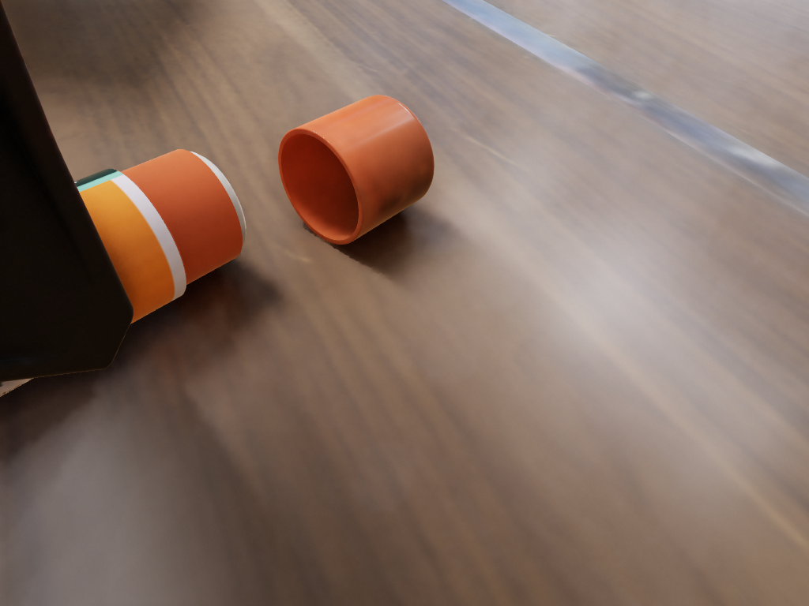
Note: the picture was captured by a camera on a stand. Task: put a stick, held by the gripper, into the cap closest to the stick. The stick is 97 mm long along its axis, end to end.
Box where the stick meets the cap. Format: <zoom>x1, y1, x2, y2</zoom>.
<zoom>40, 0, 440, 400</zoom>
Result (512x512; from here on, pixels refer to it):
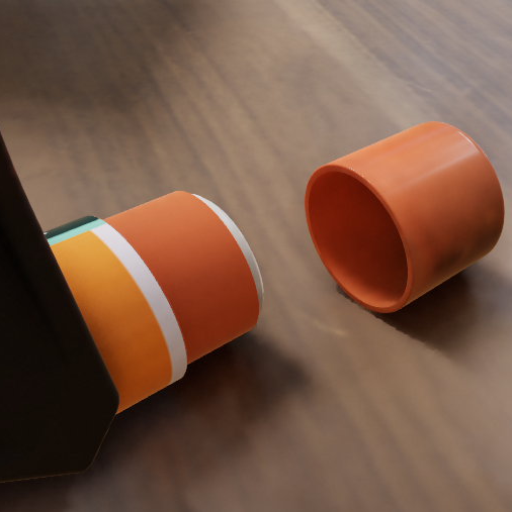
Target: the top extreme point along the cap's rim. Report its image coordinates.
(320, 174)
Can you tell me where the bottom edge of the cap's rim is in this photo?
(389, 307)
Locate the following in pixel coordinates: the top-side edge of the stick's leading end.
(187, 194)
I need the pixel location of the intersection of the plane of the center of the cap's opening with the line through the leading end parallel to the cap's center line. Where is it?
(311, 216)
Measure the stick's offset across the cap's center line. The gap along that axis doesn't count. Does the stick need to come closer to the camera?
Yes.
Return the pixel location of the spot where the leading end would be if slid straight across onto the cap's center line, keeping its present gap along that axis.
(267, 288)
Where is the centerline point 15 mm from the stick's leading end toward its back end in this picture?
(141, 296)
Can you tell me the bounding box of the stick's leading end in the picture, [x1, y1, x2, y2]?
[180, 191, 267, 320]
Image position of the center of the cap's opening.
(356, 242)
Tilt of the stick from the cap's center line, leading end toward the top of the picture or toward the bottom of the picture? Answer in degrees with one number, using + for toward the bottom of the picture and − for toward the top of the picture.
0
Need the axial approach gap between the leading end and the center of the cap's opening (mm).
18.8
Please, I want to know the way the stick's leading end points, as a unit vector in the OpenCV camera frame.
[0.65, -0.49, 0.57]
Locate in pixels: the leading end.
(223, 258)
